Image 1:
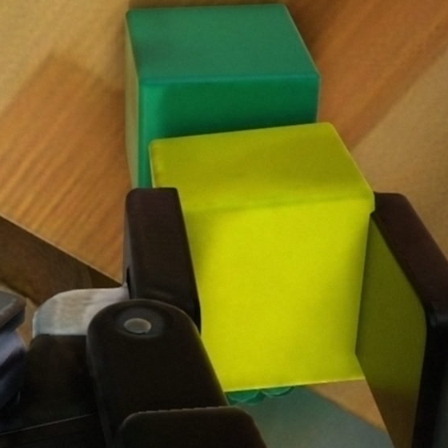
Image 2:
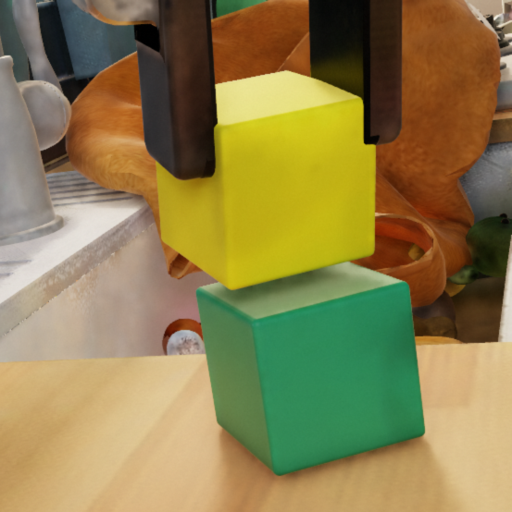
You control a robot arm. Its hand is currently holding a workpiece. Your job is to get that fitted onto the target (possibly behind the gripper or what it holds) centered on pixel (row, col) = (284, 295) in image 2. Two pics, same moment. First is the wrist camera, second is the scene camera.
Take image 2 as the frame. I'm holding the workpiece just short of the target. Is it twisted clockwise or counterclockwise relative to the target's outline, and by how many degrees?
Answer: Counterclockwise, 5.0 degrees.
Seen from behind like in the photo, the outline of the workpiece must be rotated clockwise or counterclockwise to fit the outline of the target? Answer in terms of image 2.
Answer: clockwise
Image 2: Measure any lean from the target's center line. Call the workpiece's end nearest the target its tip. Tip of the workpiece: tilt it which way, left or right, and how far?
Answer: 6.0° to the right
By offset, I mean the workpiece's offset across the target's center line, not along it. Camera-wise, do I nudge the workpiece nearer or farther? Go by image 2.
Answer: nearer
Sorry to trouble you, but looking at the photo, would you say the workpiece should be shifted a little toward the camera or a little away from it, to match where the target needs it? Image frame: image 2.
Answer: toward
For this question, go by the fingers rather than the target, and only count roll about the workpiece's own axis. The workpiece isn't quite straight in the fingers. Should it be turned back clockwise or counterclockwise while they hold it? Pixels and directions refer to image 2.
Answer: It should be turned back clockwise, 7.8 degrees.
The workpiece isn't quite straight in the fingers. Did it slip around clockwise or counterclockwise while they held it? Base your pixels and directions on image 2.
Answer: It slipped around counterclockwise, 7.8 degrees.
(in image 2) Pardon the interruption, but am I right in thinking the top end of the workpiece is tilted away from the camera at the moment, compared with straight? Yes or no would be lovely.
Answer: No
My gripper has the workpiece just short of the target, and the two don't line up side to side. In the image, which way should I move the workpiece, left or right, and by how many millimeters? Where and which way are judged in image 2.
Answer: Right, 4.8 mm
